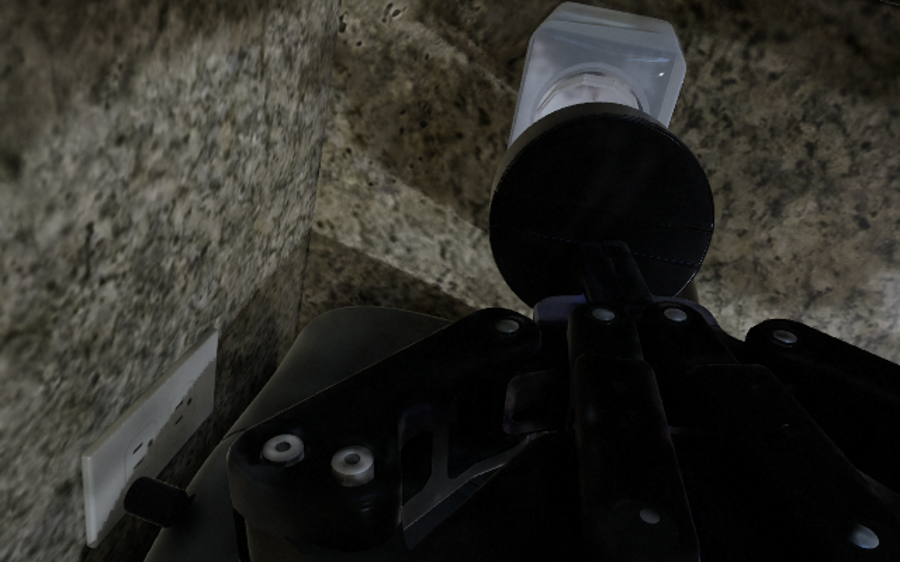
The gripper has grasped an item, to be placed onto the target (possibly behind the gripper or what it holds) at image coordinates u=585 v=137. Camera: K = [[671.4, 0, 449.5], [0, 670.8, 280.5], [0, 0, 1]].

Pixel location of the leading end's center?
[590, 204]

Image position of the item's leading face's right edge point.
[693, 208]

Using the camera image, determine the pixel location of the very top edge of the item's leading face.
[600, 101]

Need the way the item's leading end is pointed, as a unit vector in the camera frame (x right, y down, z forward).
[0.08, -0.40, 0.91]

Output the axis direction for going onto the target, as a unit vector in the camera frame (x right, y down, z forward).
[0.24, -0.45, 0.86]

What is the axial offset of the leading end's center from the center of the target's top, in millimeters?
122 mm

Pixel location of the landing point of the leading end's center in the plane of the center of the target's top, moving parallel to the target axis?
[607, 103]

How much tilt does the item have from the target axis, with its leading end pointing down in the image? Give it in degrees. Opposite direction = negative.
4

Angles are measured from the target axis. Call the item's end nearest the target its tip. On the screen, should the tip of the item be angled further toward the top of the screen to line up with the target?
Yes

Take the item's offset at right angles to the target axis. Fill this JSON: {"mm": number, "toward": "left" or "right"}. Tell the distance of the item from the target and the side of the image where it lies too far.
{"mm": 8, "toward": "right"}

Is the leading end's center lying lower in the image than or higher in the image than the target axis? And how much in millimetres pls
higher, 16 mm

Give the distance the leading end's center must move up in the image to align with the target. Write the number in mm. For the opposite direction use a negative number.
-16

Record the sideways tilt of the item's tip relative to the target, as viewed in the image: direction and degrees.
Left, 9°

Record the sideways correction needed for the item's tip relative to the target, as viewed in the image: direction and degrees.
Right, 9°
